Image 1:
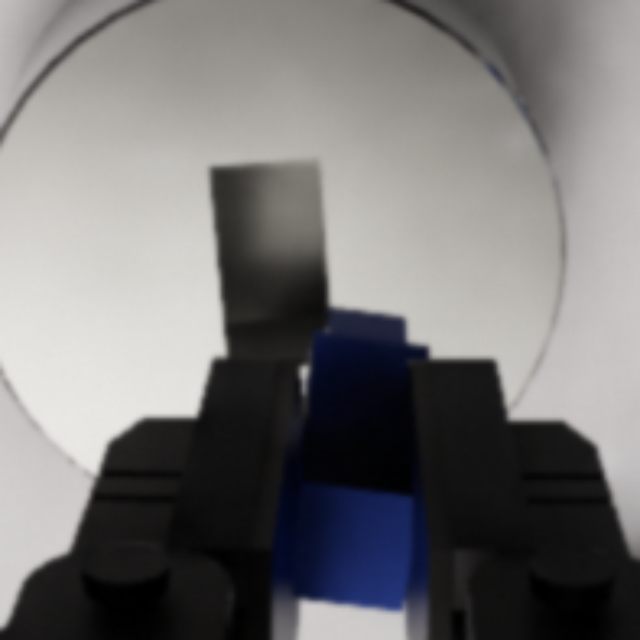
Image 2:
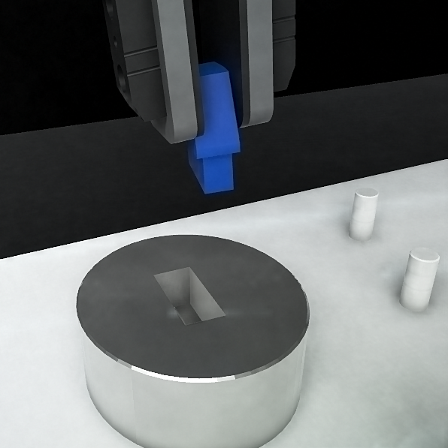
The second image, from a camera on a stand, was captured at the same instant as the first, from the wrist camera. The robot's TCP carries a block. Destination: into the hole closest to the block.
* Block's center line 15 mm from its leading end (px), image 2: [205, 116]
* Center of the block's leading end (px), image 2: [209, 175]
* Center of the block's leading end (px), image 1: [352, 409]
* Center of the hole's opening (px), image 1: [272, 267]
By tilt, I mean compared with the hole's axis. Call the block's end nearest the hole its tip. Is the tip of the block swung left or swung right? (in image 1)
It's swung right.
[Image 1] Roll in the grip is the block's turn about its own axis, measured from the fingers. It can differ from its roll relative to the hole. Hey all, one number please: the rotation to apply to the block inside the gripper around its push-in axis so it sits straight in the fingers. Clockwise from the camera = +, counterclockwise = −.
-8°
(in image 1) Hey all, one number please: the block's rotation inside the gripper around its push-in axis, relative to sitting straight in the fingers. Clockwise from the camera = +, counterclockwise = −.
8°
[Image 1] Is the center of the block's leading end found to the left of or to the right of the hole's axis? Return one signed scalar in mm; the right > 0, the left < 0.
5.9
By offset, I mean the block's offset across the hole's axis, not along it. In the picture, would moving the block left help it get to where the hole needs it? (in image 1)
Yes
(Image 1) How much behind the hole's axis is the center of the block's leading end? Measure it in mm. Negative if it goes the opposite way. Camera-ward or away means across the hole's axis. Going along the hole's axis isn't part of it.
0.5
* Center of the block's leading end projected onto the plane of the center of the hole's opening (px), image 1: [330, 265]
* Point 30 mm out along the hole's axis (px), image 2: [186, 196]
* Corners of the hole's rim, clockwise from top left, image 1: [208, 167], [319, 158], [334, 363], [228, 373]
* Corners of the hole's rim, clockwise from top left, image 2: [153, 275], [189, 266], [226, 315], [185, 325]
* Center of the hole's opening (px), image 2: [187, 294]
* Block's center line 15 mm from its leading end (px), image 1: [352, 484]
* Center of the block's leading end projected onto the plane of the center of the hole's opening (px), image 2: [208, 289]
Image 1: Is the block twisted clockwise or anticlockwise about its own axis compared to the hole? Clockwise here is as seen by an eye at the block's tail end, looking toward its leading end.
Clockwise
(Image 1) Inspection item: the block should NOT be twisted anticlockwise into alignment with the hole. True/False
False
